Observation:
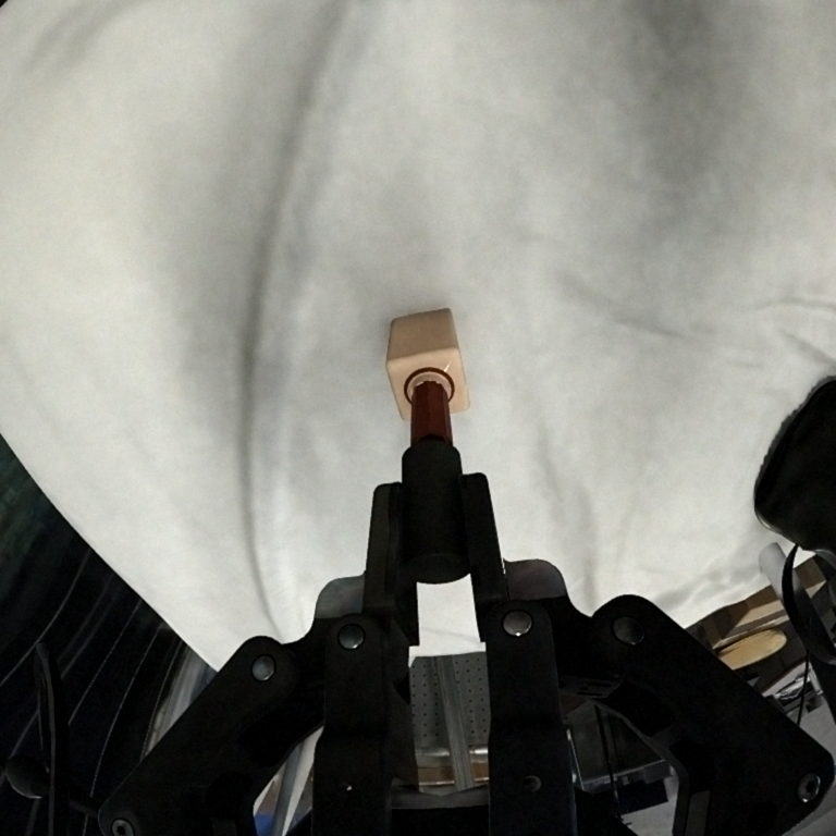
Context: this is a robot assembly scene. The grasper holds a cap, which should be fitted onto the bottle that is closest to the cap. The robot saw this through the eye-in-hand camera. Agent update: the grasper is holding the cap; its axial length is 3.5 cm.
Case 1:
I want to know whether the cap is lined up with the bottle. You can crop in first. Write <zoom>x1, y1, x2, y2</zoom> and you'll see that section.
<zoom>330, 420, 580, 670</zoom>
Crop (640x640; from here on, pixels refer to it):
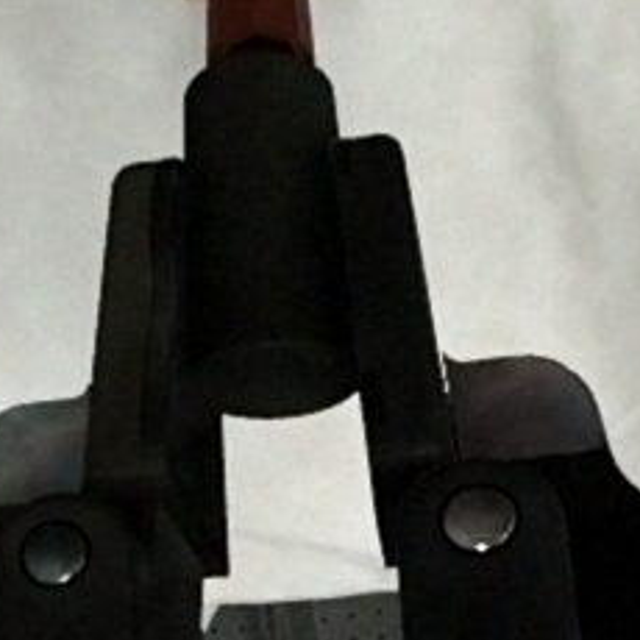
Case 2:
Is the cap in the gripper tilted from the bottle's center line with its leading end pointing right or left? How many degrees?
1° left
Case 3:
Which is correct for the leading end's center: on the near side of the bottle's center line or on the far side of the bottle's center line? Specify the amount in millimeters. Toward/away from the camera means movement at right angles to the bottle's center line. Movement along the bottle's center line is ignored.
0.6 mm to the near side
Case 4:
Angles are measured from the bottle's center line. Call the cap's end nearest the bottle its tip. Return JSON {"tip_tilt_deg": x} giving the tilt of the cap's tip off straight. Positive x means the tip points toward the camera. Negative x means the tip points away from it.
{"tip_tilt_deg": 9}
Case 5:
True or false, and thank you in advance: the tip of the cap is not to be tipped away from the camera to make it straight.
False
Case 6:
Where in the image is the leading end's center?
(258, 100)
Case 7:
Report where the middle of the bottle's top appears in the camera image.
(260, 67)
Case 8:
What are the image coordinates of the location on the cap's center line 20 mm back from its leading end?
(268, 253)
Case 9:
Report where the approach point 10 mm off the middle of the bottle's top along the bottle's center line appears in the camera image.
(263, 125)
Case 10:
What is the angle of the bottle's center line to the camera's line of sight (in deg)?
39
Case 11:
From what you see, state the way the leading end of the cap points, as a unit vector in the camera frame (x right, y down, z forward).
[-0.03, -0.69, 0.72]
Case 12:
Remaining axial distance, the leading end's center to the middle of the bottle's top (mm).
6.4 mm
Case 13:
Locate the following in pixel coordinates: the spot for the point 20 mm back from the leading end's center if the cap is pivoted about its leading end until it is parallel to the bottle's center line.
(264, 234)
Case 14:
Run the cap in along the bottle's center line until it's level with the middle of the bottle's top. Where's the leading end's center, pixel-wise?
(257, 64)
